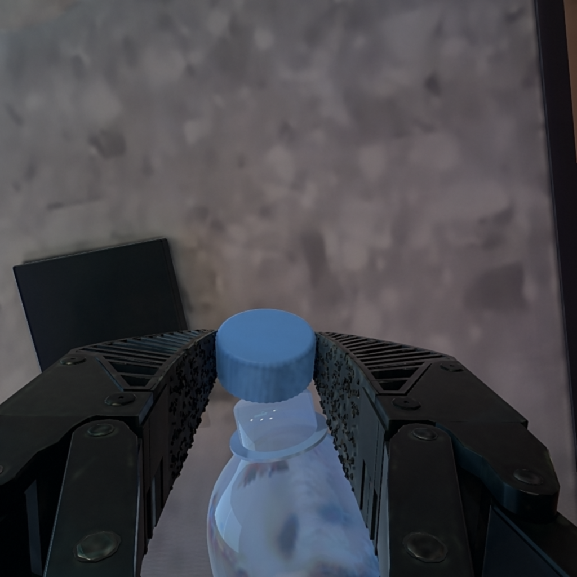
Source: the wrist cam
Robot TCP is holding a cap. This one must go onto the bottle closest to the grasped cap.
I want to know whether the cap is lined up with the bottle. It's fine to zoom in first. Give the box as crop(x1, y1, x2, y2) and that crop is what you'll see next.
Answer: crop(210, 300, 360, 450)
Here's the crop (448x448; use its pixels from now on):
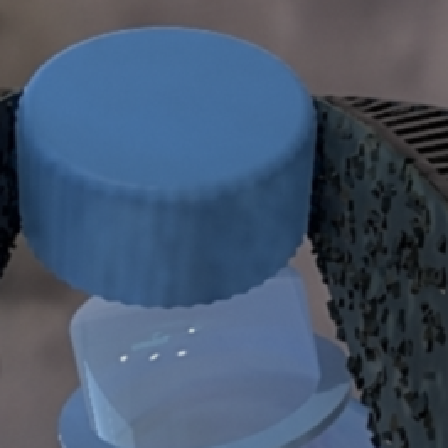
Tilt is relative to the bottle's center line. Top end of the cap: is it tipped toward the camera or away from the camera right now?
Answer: toward
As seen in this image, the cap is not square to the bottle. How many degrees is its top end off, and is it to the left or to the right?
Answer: 9.9 degrees, to the right
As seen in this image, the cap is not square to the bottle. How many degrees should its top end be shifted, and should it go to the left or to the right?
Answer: 9.9 degrees, to the left
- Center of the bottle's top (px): [186, 303]
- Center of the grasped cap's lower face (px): [165, 208]
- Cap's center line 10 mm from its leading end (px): [166, 131]
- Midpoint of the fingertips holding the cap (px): [166, 153]
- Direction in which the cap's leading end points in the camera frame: [-0.04, 0.87, 0.48]
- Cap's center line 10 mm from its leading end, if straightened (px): [146, 118]
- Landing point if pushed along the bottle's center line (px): [184, 301]
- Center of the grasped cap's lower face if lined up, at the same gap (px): [167, 209]
